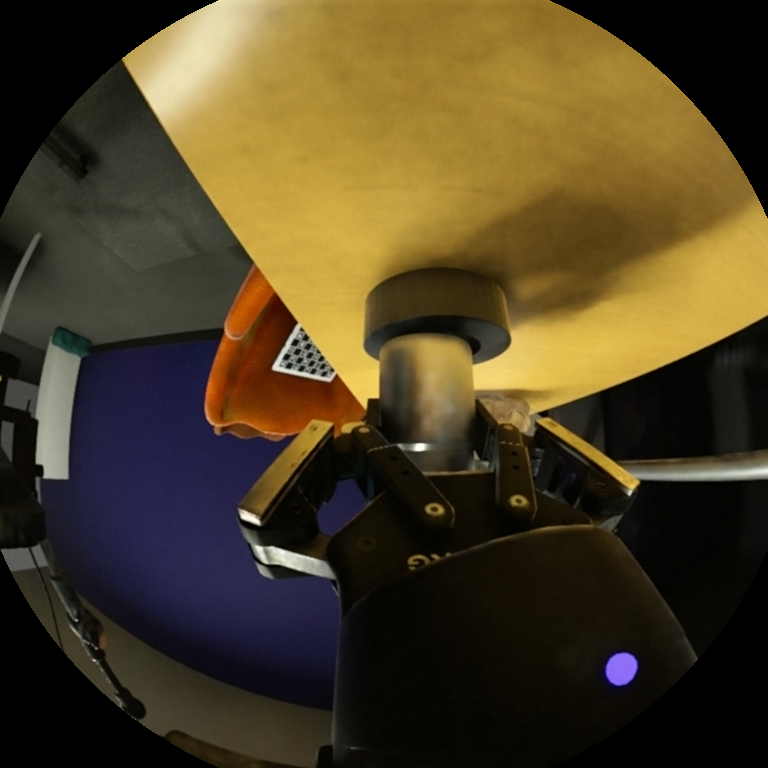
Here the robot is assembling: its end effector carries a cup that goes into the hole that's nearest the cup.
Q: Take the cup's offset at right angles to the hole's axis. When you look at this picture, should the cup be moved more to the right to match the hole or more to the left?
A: right

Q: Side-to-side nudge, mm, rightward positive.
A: 7.4 mm

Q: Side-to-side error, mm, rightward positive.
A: -7.4 mm

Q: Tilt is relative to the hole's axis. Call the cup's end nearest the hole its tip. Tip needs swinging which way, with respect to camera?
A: Away from the camera.

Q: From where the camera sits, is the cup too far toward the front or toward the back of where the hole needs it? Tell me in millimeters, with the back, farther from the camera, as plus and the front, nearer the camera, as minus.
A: -15.6 mm
